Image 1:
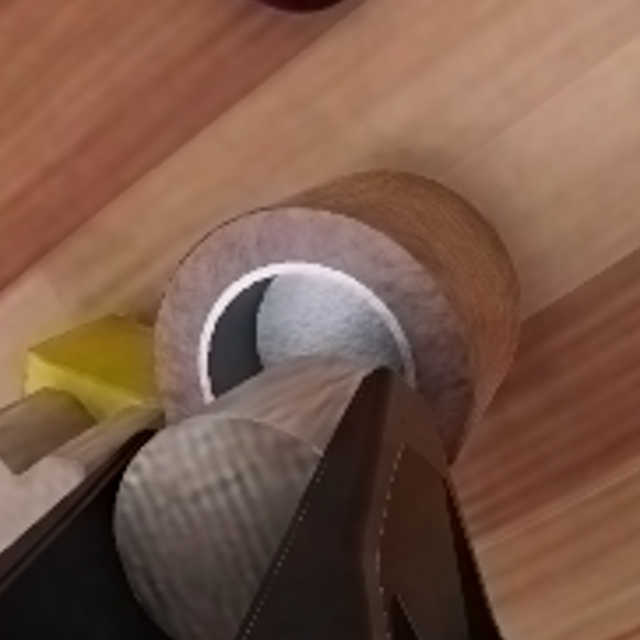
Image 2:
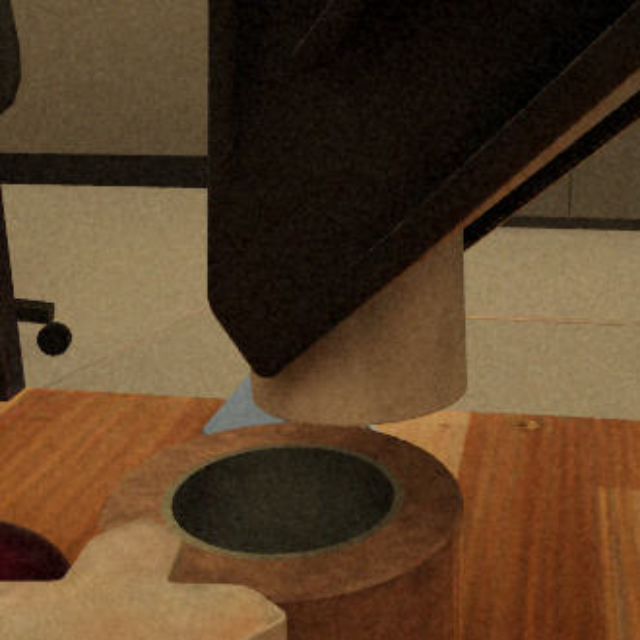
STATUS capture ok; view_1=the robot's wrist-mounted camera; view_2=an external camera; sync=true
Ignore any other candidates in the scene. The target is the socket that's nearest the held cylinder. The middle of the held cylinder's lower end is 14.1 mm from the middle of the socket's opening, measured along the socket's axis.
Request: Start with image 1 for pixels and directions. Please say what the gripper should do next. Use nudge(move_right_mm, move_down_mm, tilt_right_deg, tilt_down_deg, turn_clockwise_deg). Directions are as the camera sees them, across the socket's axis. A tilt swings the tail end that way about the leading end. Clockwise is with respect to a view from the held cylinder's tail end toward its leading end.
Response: nudge(-9.0, -5.7, -2, 5, 0)
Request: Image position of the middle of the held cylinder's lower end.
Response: [328, 462]
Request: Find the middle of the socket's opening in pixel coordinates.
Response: [302, 376]
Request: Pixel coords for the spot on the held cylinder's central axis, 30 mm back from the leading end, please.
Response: [236, 549]
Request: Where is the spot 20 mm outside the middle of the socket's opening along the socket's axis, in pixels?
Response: [244, 424]
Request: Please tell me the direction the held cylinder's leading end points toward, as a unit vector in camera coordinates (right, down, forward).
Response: [0.41, -0.07, 0.91]
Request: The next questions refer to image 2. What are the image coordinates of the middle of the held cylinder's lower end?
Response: [359, 391]
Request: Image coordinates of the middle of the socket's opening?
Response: [283, 495]
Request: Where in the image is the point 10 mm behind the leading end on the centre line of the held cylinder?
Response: [356, 317]
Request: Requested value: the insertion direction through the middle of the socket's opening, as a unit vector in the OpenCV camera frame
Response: [0.01, 0.95, 0.30]
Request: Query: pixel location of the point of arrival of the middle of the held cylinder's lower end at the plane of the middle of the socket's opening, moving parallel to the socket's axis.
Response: [361, 487]
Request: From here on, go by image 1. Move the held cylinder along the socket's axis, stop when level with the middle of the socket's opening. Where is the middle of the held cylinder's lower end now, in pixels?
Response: [362, 424]
